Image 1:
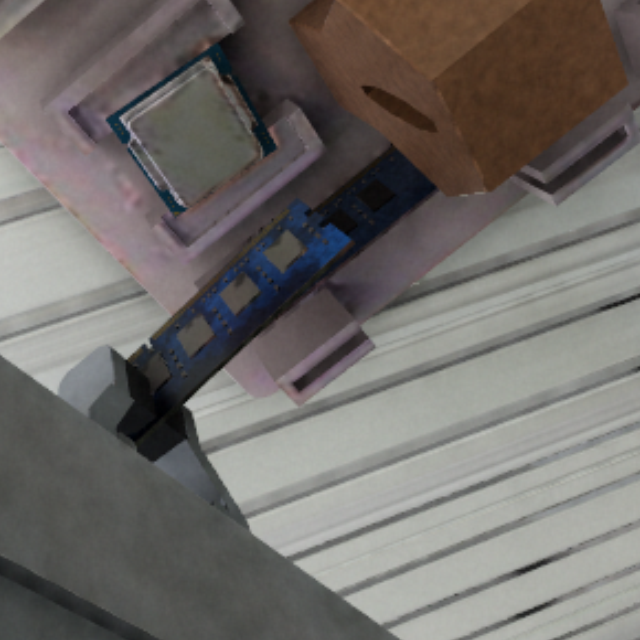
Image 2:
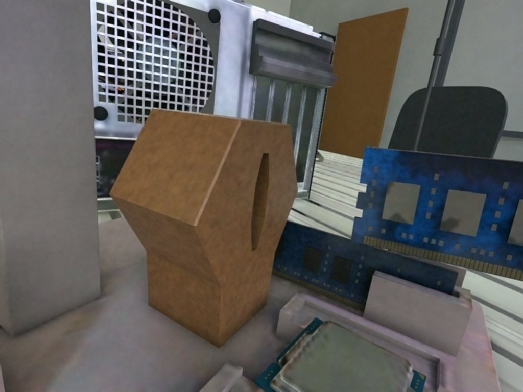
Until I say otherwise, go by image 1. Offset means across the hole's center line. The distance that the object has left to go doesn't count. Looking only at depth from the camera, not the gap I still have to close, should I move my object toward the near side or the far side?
Toward the far side.

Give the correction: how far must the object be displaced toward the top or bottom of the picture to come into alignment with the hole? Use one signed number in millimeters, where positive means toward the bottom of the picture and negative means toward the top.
-10.1 mm

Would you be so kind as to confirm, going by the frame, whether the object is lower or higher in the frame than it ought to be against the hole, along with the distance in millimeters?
Lower, 10.1 mm

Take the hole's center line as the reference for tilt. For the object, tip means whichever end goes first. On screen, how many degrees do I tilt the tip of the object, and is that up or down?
5°, down

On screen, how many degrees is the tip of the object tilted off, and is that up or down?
5°, up

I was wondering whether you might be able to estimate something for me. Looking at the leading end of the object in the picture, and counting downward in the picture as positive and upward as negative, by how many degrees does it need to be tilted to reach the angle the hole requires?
+5°
